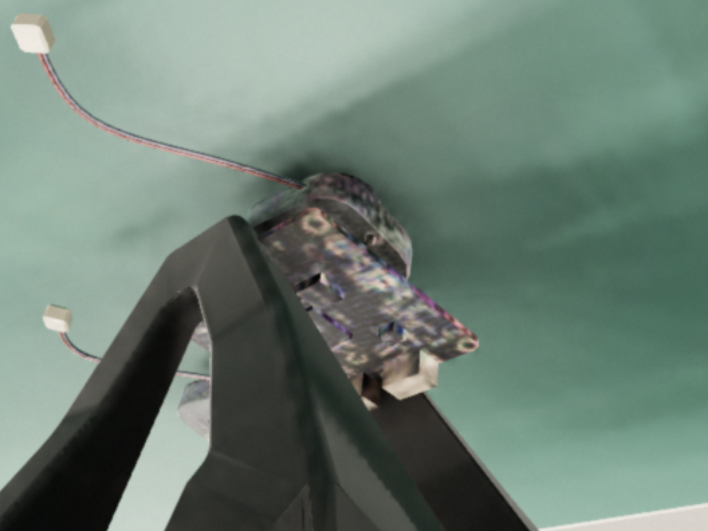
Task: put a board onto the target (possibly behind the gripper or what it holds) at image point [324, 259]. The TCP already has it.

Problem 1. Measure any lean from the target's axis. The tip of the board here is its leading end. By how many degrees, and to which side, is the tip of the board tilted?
2° to the left
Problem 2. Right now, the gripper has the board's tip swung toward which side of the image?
Left
